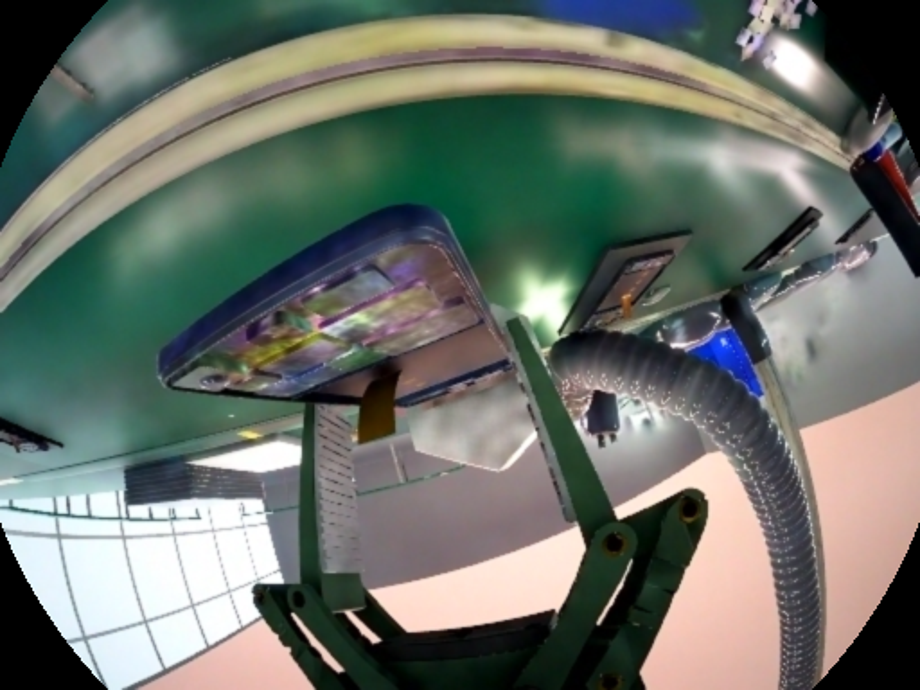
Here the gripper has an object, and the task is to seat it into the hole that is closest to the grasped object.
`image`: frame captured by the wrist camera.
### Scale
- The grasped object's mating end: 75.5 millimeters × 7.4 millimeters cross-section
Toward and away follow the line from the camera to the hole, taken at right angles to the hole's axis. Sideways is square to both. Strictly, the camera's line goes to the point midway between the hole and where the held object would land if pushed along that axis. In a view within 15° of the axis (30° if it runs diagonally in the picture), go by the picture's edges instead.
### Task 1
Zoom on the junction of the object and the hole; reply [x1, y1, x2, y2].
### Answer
[140, 10, 660, 530]
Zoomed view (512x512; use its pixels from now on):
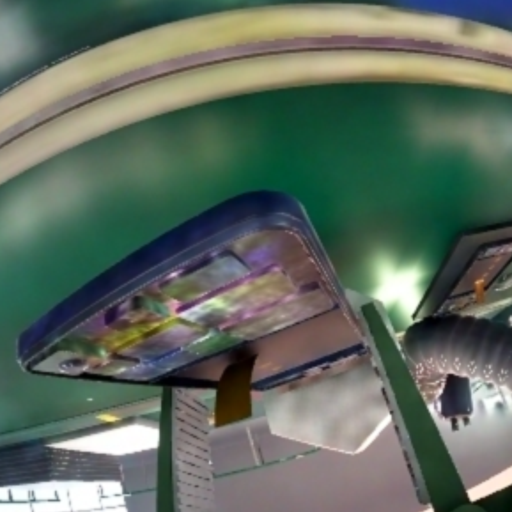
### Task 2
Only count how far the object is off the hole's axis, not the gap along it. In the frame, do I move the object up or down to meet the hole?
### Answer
up
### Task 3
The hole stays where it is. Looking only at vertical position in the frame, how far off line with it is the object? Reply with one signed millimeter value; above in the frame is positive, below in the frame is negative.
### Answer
-2.9 mm
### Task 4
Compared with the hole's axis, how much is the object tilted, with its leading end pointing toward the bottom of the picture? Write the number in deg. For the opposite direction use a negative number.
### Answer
-2
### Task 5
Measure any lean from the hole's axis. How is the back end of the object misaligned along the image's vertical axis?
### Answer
Tilted down
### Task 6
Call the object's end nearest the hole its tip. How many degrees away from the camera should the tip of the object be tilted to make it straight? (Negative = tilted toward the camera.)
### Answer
-8°
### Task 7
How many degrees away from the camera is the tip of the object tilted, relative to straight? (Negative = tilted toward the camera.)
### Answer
8°
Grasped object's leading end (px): (314, 368)
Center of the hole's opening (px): (326, 369)
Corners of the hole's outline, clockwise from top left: (274, 380), (376, 340), (382, 356), (278, 395)
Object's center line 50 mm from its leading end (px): (291, 360)
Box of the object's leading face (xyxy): [265, 344, 365, 390]
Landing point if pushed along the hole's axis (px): (324, 373)
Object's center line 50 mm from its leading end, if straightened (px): (281, 352)
